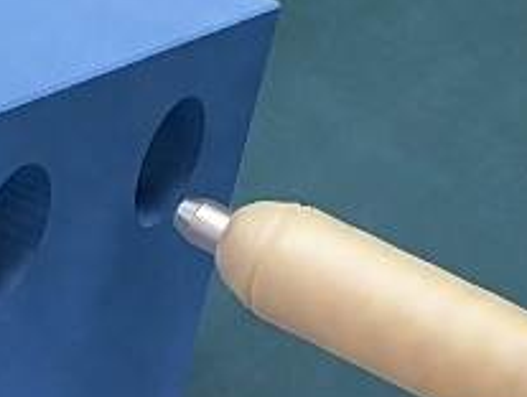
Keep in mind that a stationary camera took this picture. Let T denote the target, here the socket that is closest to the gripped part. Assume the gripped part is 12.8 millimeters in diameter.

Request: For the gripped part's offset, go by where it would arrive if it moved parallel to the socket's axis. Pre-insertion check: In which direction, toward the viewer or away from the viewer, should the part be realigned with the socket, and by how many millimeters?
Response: Away from the viewer, 8.9 mm
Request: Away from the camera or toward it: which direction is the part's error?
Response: Toward the camera.
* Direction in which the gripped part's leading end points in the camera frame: [-0.87, -0.44, 0.21]
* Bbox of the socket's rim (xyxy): [135, 95, 204, 226]
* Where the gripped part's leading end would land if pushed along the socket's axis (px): (126, 188)
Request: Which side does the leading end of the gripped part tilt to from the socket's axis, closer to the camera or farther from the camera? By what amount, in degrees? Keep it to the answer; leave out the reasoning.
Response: Closer, 3°
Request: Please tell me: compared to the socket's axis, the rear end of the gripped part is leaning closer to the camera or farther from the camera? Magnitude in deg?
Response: Farther, 3°
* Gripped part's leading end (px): (179, 210)
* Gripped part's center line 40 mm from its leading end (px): (514, 373)
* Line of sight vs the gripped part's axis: 72°
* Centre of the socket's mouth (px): (170, 161)
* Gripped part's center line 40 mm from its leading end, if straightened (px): (519, 354)
